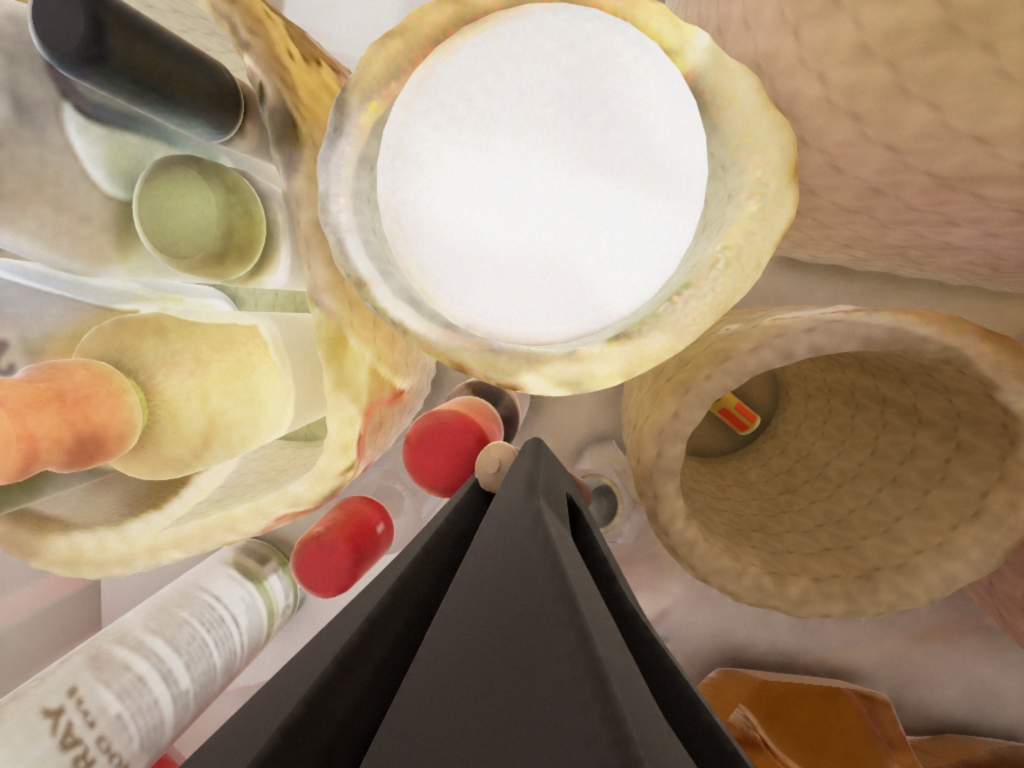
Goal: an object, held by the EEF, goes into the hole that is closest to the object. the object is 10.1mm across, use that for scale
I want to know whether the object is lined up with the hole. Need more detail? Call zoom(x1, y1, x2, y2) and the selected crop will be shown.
zoom(530, 450, 630, 550)
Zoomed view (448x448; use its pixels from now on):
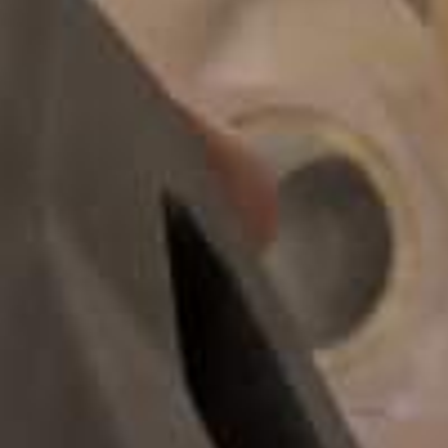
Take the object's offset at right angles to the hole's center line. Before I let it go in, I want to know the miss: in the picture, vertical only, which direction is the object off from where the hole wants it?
Up
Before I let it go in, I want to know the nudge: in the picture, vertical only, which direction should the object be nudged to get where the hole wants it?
Down
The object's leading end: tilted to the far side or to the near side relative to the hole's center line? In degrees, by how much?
near side, 1 degree
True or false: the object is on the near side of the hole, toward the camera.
False
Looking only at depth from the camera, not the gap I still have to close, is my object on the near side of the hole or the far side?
It's on the far side.
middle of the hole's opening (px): [286, 239]
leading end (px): [205, 203]
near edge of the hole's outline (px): [392, 268]
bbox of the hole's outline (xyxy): [186, 131, 393, 354]
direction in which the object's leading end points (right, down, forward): [0.50, 0.37, 0.78]
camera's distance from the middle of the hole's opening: 12.7 cm
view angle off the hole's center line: 19 degrees
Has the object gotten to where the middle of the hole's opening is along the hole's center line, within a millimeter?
no
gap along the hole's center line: 11.7 mm
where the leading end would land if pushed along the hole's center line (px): [267, 220]
